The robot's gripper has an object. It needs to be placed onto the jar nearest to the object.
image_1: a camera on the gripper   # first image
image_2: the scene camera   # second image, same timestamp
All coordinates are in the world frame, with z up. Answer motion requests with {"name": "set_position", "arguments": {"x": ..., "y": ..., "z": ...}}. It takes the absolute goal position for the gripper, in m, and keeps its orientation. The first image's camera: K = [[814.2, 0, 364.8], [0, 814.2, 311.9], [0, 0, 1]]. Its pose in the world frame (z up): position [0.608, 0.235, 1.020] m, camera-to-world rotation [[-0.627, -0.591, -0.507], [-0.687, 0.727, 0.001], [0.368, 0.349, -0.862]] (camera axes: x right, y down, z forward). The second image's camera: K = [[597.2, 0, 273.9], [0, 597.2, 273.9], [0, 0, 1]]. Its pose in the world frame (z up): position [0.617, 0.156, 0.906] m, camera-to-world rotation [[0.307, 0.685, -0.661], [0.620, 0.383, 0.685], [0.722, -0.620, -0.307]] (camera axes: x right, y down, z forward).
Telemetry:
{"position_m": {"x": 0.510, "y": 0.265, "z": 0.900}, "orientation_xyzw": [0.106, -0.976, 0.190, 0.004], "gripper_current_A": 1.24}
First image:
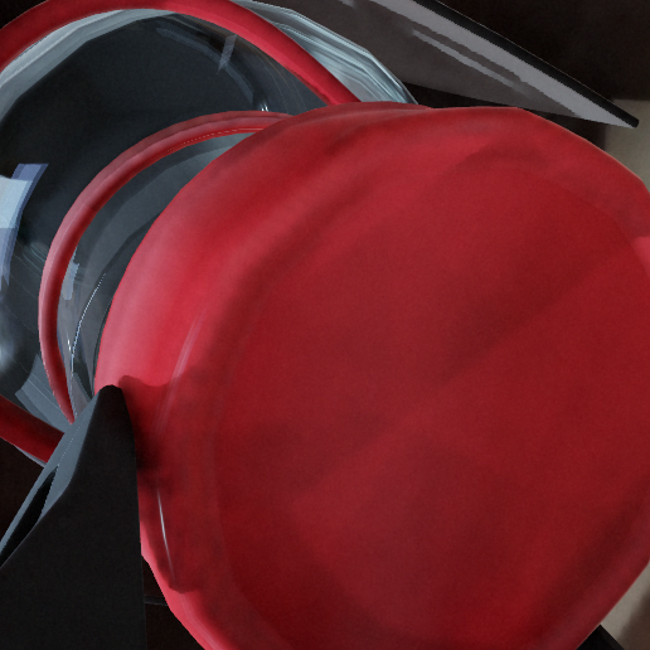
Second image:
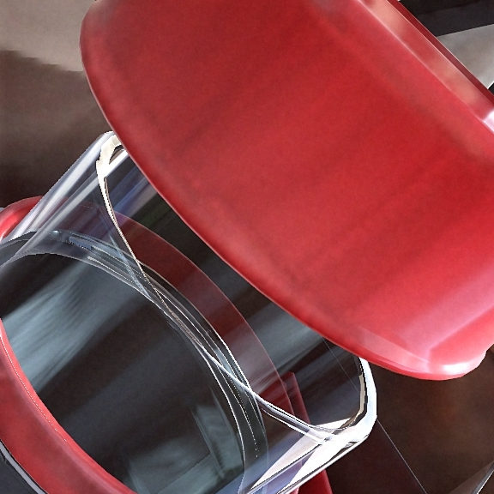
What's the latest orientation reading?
[0.106, -0.976, 0.190, 0.004]
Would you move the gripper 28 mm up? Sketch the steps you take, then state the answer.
Now at {"x": 0.510, "y": 0.265, "z": 0.900}
Move by {"x": 0.000, "y": 0.000, "z": 0.028}
x: 0.510 + 0.000 = 0.510
y: 0.265 + 0.000 = 0.265
z: 0.900 + 0.028 = 0.928
Answer: {"name": "set_position", "arguments": {"x": 0.510, "y": 0.265, "z": 0.928}}
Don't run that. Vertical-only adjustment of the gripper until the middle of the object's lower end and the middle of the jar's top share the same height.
{"name": "set_position", "arguments": {"x": 0.510, "y": 0.265, "z": 0.872}}
